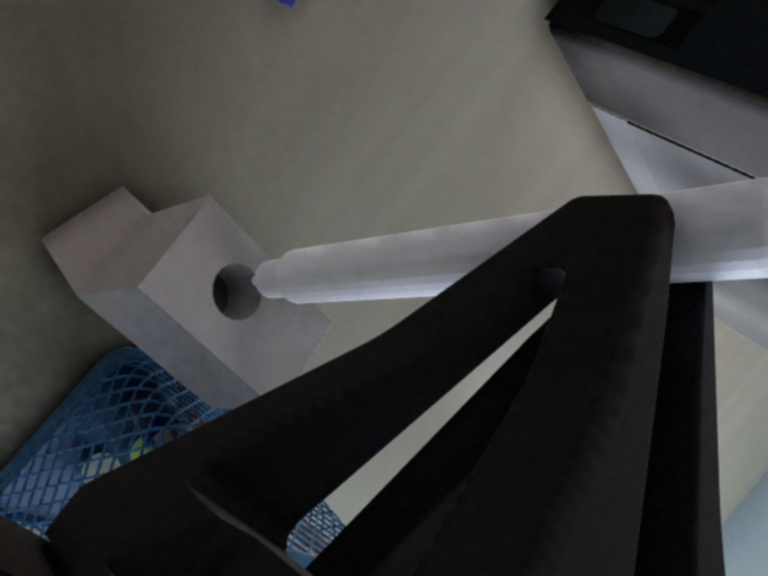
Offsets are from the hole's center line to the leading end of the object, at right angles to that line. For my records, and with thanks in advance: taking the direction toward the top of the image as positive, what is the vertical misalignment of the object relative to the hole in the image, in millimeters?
+1.9 mm
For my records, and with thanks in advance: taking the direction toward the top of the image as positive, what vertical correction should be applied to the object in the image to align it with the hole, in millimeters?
-1.9 mm
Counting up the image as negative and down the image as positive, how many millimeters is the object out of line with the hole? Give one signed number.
-1.9 mm
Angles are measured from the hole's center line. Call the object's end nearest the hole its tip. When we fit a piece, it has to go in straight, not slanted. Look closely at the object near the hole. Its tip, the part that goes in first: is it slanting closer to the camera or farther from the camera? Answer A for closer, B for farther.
B
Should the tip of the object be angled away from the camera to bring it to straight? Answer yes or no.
no
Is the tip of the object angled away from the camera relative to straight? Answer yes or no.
yes
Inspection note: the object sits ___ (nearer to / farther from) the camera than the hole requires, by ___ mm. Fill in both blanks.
Farther from, 3.7 mm
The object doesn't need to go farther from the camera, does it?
No, it doesn't.
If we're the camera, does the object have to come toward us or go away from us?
toward us
